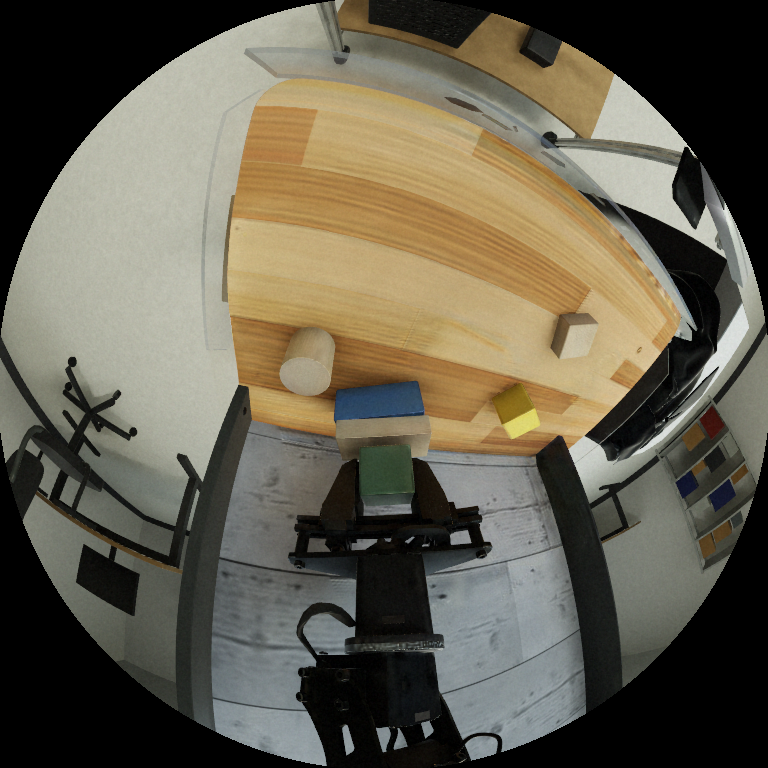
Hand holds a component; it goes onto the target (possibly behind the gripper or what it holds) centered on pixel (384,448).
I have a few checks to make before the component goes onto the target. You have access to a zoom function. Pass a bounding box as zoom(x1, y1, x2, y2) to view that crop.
zoom(260, 360, 470, 570)
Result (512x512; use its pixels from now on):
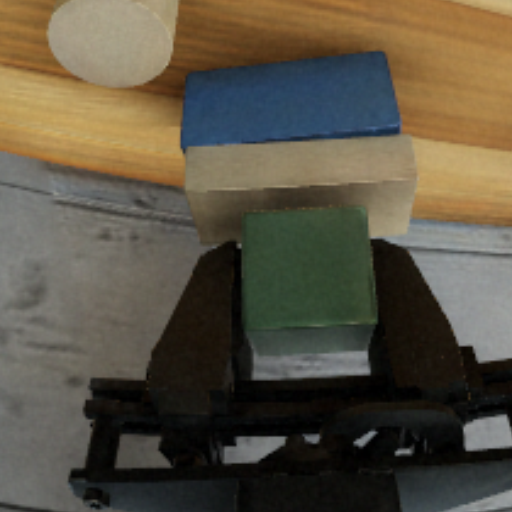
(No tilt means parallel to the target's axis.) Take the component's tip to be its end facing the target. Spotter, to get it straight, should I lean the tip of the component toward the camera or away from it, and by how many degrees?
Away from the camera, 6°
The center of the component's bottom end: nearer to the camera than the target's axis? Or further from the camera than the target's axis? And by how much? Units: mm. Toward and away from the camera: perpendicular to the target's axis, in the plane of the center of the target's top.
nearer, 3.8 mm
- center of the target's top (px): [303, 216]
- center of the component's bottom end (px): [305, 230]
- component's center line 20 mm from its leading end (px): [309, 303]
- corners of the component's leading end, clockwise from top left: [240, 209], [366, 202], [360, 248], [252, 253]
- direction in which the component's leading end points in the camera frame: [-0.05, -0.78, 0.63]
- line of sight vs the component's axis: 66°
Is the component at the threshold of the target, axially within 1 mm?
no
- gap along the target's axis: 6.8 mm
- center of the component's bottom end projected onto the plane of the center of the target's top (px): [303, 208]
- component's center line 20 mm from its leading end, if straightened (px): [309, 300]
